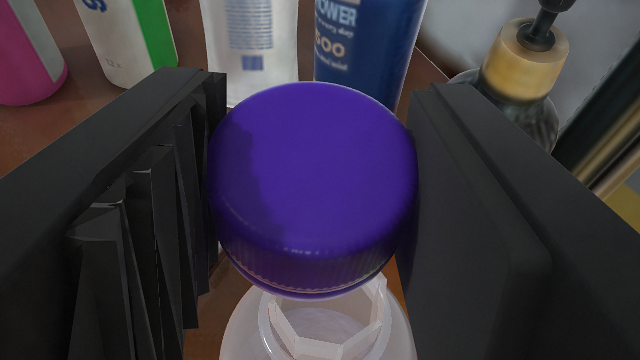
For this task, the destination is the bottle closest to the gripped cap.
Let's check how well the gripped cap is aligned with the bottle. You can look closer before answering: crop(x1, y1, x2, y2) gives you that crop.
crop(210, 40, 530, 360)
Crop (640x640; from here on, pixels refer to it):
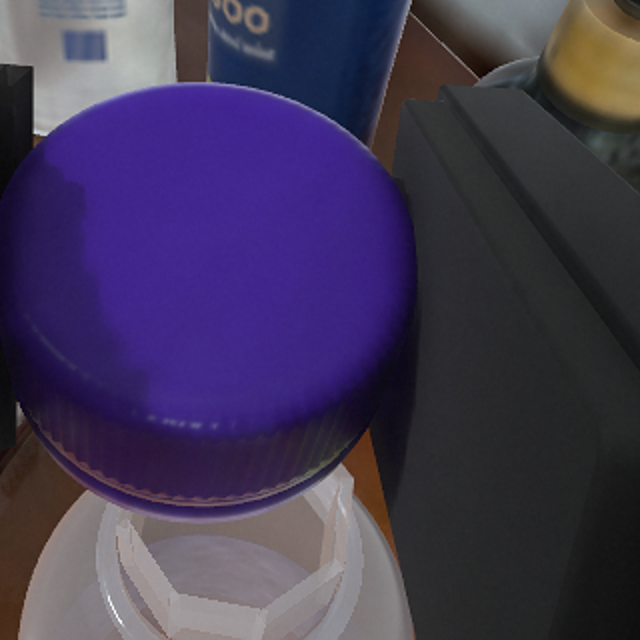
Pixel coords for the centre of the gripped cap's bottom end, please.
[198, 348]
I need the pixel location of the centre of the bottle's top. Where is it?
[236, 501]
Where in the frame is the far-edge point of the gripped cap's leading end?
[215, 206]
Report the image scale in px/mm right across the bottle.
9.8
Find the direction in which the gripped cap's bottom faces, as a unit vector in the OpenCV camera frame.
[-0.06, 0.55, 0.83]
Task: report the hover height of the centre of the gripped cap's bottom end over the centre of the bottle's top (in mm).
25.9
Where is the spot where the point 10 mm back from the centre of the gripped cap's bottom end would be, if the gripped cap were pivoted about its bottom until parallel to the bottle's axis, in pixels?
[201, 281]
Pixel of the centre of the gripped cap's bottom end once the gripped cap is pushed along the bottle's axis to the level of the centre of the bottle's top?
[192, 473]
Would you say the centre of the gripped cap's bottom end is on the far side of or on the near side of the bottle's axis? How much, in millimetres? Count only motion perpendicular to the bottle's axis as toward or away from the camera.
2.6 mm to the far side
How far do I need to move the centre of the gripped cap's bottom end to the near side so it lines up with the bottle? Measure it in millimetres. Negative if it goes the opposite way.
2.6
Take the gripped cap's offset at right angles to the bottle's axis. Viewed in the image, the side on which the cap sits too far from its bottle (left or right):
Left
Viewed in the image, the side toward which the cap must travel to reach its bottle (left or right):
Right
